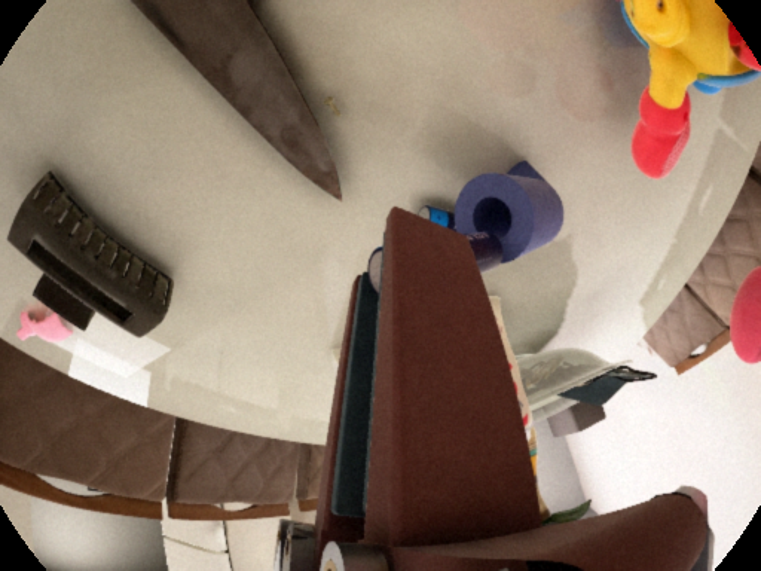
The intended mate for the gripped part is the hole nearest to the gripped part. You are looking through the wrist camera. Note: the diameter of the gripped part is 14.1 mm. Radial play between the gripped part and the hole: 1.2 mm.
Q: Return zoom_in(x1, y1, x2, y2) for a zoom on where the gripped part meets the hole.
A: zoom_in(410, 160, 580, 330)
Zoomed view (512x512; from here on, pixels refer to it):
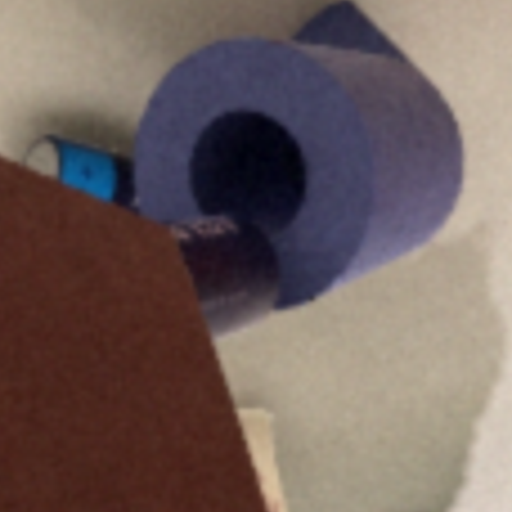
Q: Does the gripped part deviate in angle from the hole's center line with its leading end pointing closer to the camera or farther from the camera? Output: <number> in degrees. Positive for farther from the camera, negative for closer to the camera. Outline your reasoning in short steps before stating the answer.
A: If it were straight, the gripped part would be seen about 29° from end-on
It's seen about 31° from end-on
Its back end leans 31 - 29 = 2° farther from the camera, so its leading end points closer to the camera
Answer: -2
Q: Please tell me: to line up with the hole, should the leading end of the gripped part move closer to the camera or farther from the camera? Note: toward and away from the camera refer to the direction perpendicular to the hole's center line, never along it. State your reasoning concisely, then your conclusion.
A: Leading end at (230, 273), hole at (246, 176)
Gap along the axis ≈ 7.3 mm
Pushed straight in, it lands at (256, 264)
Its miss has a component of 12.4 px farther from the camera
Scale that way ≈ 6.99 px/mm
Offset = 12.4 / 6.99 = 1.8 mm
Answer: closer
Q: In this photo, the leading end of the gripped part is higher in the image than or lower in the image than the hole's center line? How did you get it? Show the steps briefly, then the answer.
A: Leading end at (230, 273), hole at (246, 176)
Gap along the axis ≈ 7.3 mm
Pushed straight in, it lands at (256, 264)
Its miss has a component of 88.0 px down in the image
Scale that way ≈ 8.06 px/mm
Offset = 88.0 / 8.06 = 10.9 mm
Answer: lower
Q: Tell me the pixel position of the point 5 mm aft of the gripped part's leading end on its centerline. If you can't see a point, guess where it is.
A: (209, 278)
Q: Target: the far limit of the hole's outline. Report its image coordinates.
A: (191, 192)
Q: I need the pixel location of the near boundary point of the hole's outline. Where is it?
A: (303, 159)
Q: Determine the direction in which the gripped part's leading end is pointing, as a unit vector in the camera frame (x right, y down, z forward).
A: [0.76, -0.20, 0.62]
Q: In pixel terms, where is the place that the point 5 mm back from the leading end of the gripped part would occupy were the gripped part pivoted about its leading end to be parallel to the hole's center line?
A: (210, 280)
